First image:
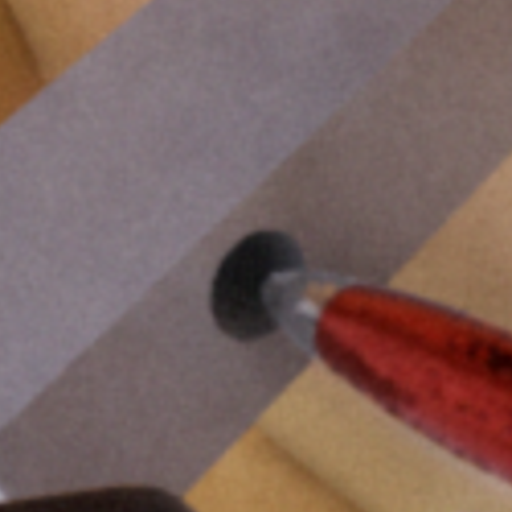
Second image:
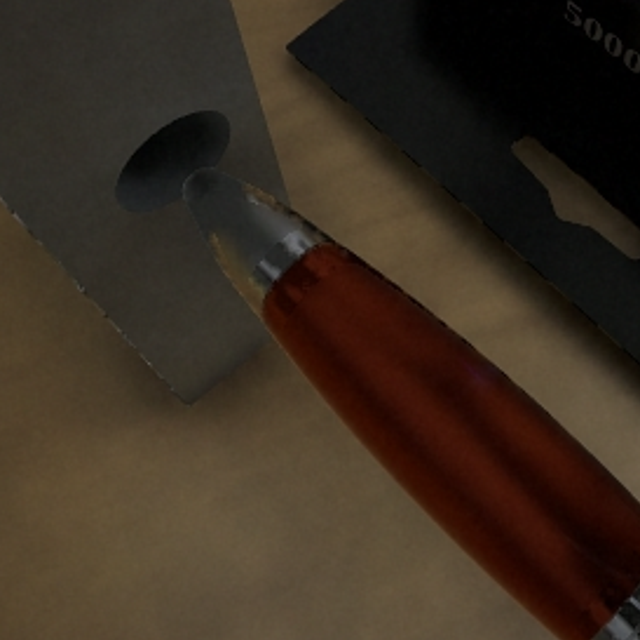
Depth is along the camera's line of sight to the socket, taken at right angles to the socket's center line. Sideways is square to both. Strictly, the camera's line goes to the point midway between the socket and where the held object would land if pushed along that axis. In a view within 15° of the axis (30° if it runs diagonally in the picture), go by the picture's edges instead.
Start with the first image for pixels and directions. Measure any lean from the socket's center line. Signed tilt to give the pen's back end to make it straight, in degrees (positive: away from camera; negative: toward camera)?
+5°
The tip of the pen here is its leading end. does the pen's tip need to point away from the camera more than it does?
no
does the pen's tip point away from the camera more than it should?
yes
